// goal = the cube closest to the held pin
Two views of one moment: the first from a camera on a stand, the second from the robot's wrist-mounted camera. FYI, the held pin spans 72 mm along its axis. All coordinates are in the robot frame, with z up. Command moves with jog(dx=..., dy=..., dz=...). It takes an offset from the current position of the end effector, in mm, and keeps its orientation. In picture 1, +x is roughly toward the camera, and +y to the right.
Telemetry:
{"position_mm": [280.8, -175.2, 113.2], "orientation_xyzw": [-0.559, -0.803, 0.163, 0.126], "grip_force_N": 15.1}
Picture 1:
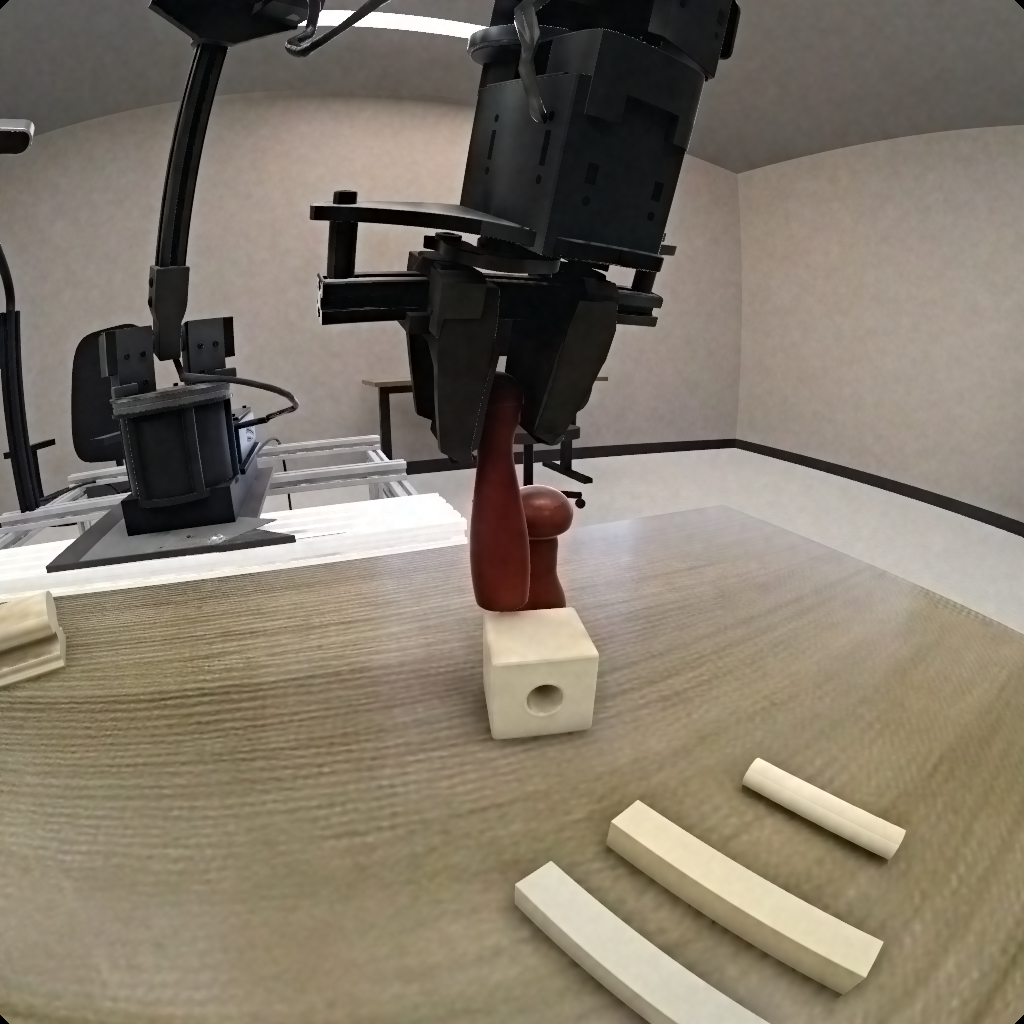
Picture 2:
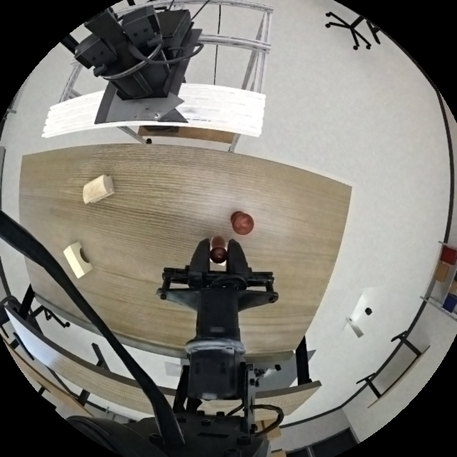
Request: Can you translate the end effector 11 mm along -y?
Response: jog(dx=0.0, dy=-11.0, dz=0.0)

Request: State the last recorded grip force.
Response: 15.1 N

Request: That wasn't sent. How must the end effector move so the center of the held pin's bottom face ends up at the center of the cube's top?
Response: jog(dx=18.4, dy=8.2, dz=-1.2)
